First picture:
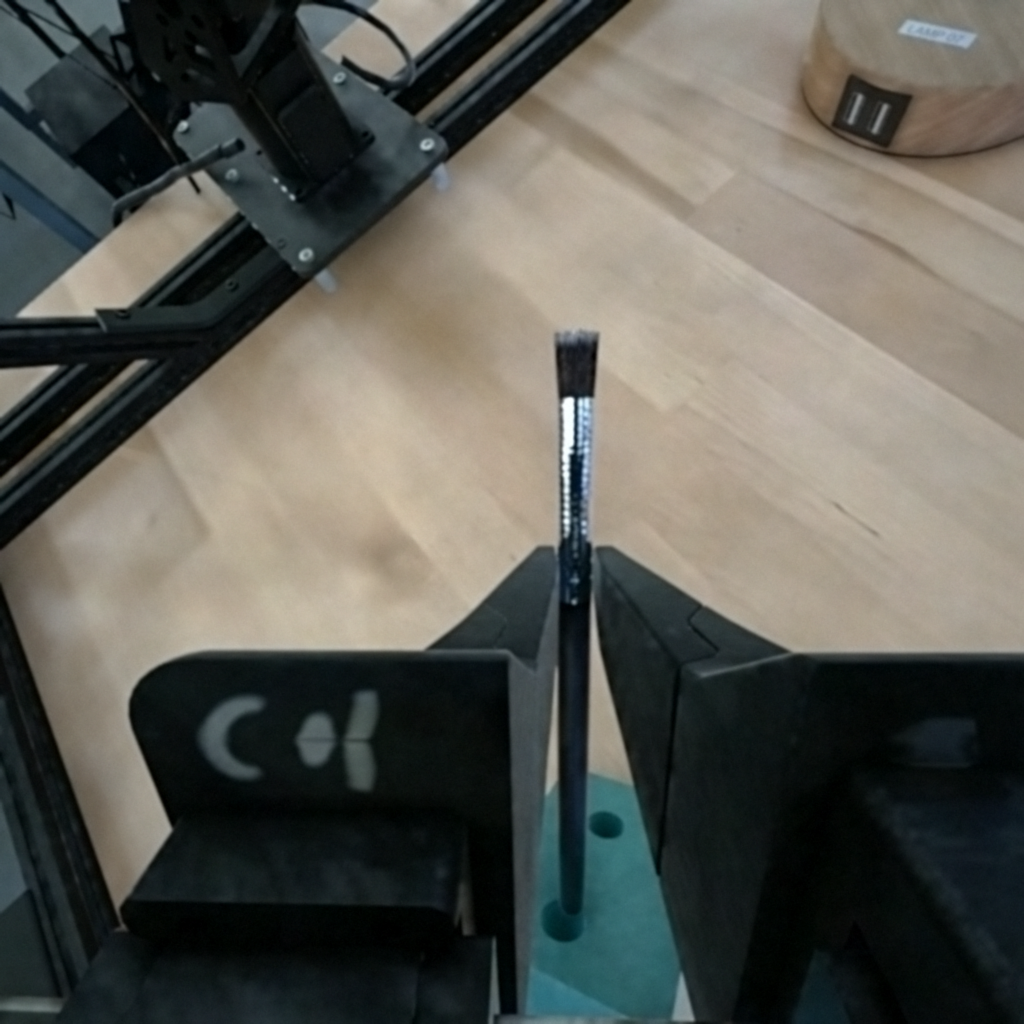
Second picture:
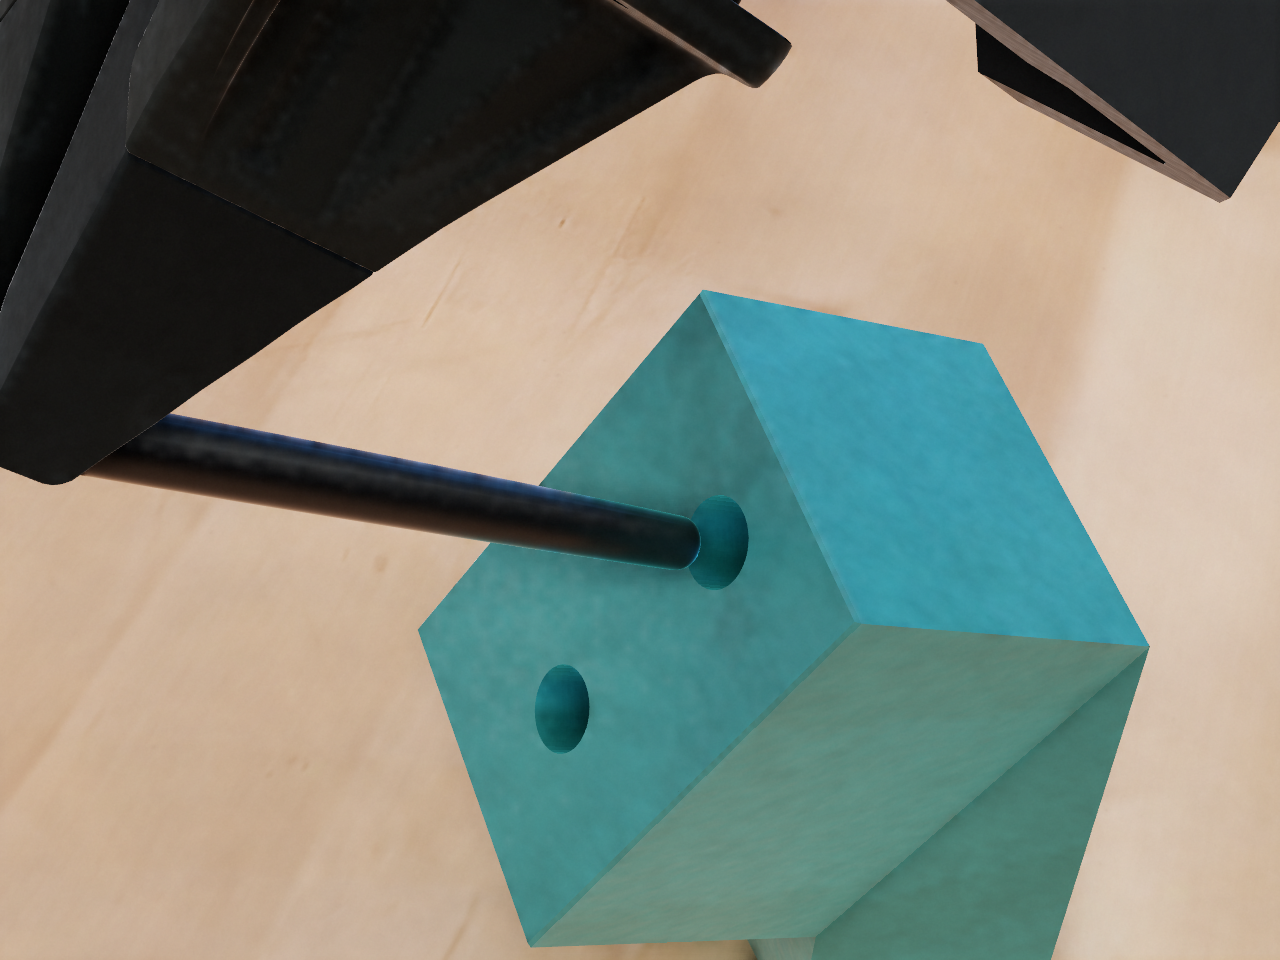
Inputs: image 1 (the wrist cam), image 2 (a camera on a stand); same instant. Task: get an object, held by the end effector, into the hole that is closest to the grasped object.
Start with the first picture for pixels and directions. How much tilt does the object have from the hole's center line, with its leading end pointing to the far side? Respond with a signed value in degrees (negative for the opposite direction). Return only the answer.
3.7
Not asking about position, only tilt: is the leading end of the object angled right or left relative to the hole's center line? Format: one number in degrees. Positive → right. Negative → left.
0.3
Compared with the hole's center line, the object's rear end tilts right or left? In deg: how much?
0.3 degrees left
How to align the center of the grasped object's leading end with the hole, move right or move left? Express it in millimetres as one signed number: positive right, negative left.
-2.1
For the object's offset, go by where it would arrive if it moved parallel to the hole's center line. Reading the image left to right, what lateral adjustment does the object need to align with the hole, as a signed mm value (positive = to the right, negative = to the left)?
-2.1 mm
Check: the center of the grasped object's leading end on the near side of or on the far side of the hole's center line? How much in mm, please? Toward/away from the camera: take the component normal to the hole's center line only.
1.8 mm to the far side
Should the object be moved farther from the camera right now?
No
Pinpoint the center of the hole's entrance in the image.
[562, 919]
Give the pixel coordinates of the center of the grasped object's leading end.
[571, 907]
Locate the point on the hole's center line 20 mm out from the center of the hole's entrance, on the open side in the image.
[563, 848]
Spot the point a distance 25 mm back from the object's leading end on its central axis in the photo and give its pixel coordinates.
[572, 823]
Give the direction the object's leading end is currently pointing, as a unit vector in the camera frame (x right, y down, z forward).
[0.02, 0.98, 0.22]
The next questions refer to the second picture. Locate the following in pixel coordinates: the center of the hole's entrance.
[716, 542]
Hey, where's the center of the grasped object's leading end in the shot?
[688, 544]
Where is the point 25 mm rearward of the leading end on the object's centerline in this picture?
[525, 516]
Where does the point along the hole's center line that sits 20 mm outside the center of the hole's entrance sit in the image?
[583, 528]
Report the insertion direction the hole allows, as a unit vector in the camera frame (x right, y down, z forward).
[0.77, 0.09, 0.63]
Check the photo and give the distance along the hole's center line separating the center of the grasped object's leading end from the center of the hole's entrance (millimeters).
2.0
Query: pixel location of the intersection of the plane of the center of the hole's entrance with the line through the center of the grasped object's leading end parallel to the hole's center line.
[700, 546]
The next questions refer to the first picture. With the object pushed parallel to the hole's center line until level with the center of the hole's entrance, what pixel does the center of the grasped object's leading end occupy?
[571, 913]
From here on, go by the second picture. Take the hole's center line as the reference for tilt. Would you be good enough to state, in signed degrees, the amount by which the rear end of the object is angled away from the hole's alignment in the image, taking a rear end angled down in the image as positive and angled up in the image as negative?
-3.1°
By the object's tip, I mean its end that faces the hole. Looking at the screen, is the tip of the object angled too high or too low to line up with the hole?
Too low
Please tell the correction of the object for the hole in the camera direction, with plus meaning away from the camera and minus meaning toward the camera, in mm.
-2.7 mm
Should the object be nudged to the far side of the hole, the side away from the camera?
No
